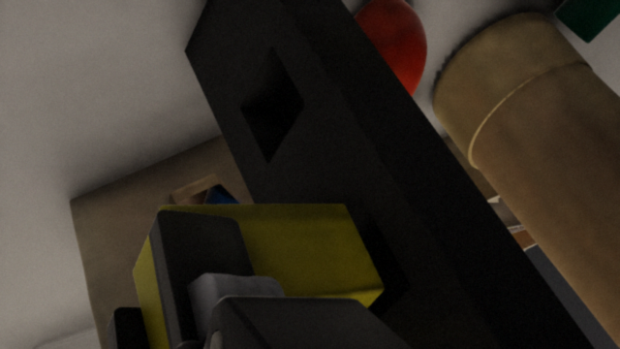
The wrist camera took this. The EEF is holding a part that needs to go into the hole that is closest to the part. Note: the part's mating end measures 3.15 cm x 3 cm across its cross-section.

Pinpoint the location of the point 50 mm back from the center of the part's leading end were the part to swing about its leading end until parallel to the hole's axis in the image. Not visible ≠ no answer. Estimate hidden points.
(198, 287)
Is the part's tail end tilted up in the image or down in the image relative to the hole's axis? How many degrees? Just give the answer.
0°
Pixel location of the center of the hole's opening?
(358, 270)
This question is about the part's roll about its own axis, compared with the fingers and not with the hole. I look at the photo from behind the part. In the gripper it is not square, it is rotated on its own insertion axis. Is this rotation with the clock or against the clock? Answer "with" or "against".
with
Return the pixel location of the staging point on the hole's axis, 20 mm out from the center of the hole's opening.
(309, 275)
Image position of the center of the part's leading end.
(342, 271)
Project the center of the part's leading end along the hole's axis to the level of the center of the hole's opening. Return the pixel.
(358, 269)
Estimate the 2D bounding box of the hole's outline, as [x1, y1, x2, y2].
[313, 197, 413, 342]
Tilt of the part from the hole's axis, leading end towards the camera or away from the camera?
Towards
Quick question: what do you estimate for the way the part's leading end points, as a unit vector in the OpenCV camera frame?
[0.82, 0.01, 0.57]
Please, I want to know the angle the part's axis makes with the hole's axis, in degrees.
4°
